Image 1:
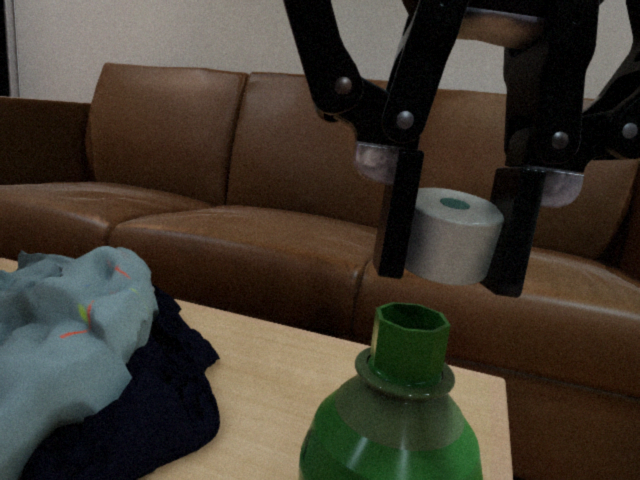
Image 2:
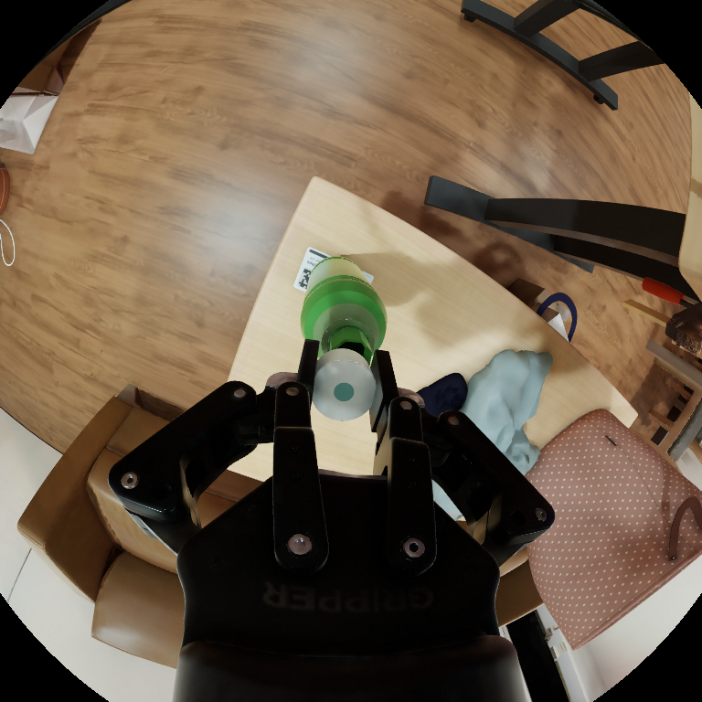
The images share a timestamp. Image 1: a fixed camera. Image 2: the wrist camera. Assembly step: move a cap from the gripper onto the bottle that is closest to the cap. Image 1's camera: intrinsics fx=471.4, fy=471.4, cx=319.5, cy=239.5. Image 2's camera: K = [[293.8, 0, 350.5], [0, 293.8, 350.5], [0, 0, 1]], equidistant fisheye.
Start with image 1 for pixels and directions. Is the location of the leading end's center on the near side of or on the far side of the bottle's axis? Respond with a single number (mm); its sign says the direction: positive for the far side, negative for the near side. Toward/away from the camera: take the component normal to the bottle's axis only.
3.2

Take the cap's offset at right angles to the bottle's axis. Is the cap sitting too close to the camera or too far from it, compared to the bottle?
Too far

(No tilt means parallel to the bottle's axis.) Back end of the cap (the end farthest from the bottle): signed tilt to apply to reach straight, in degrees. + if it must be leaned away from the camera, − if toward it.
10°

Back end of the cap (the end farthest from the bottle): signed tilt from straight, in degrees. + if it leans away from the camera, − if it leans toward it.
-10°

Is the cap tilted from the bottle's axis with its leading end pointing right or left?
Left

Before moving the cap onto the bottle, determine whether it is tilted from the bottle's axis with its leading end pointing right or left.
Left
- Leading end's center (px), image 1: (439, 262)
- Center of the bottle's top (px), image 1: (412, 316)
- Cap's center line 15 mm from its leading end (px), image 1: (450, 220)
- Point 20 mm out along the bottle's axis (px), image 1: (421, 258)
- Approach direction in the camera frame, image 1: [-0.09, 0.96, 0.25]
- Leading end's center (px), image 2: (341, 376)
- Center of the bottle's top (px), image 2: (351, 358)
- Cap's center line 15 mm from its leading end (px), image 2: (343, 387)
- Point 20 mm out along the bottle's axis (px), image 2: (354, 376)
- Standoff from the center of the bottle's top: 18.7 mm
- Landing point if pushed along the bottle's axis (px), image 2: (339, 359)
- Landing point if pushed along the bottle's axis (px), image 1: (430, 316)
